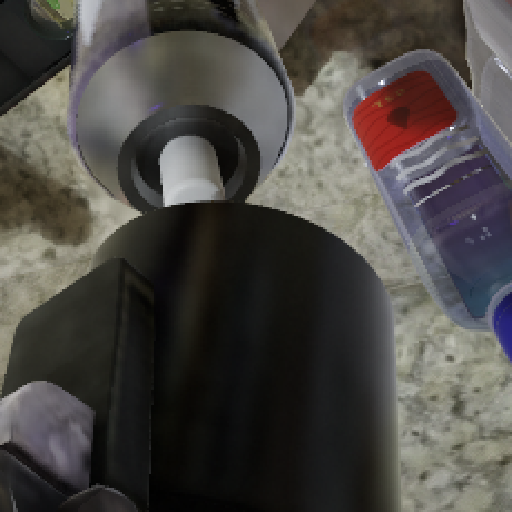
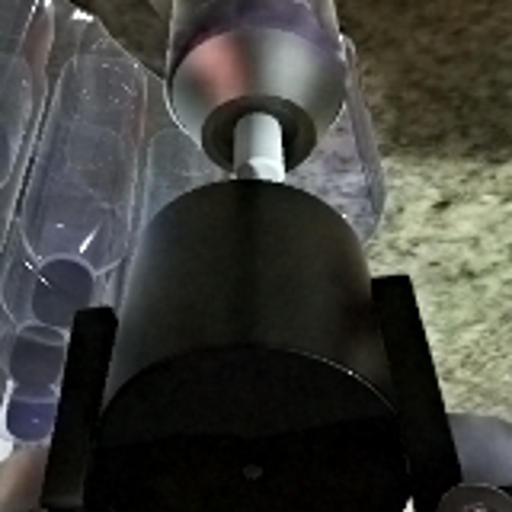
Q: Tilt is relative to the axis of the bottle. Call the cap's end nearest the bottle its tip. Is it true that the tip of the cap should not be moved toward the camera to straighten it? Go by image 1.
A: Yes
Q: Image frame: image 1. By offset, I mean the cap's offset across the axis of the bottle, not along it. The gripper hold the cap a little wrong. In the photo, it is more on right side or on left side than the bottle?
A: Right side
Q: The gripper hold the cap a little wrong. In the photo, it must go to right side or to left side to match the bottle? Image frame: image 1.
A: Left side
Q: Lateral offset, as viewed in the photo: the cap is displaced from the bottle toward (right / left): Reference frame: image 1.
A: Right
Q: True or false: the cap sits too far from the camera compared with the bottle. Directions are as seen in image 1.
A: True
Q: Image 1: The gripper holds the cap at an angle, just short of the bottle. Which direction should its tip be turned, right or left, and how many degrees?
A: Left, 14.5 degrees
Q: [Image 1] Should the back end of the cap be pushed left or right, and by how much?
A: Right, 14.5°
